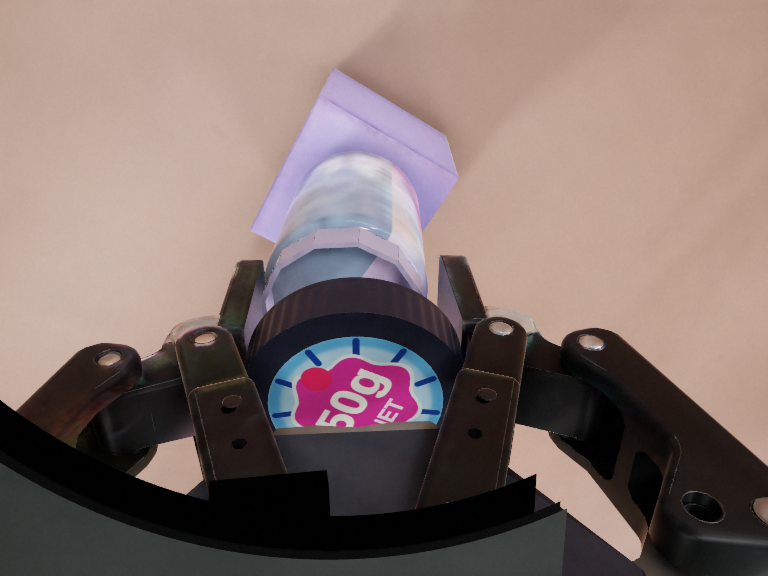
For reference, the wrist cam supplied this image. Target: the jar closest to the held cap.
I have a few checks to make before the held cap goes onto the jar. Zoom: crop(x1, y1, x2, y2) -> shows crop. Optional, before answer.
crop(160, 160, 480, 480)
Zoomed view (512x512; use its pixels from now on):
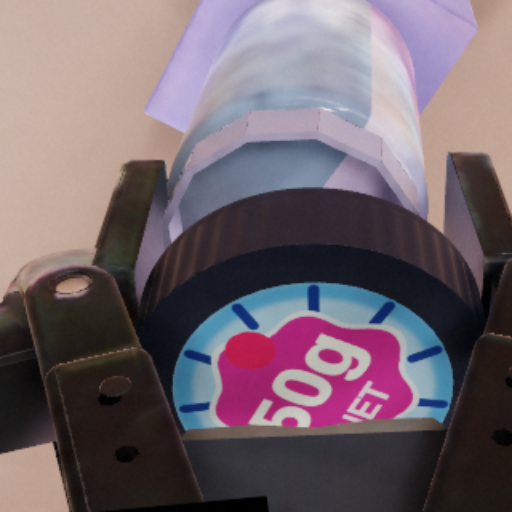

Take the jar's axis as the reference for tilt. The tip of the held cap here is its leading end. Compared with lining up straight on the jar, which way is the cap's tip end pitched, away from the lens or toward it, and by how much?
Toward the lens, 4°

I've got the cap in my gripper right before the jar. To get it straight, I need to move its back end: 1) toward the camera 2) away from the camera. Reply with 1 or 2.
1

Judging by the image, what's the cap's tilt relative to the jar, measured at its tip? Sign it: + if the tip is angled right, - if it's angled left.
-4°

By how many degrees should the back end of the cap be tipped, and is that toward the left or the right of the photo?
4°, toward the left.

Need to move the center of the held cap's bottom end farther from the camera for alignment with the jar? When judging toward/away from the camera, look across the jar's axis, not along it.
yes

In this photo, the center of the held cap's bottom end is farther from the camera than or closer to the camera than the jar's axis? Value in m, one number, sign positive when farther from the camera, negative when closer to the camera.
-0.0007
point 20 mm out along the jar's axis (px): (284, 316)
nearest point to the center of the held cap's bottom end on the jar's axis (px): (282, 330)
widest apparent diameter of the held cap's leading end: 342 px
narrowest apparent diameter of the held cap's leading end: 262 px
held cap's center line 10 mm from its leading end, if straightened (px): (308, 371)
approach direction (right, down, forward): [0.01, -0.49, 0.87]
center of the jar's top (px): (292, 248)
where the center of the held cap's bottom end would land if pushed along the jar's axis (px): (319, 248)
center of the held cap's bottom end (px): (312, 330)
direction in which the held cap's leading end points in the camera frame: [-0.04, -0.55, 0.83]
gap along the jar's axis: 0.0237 m
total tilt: 5 degrees
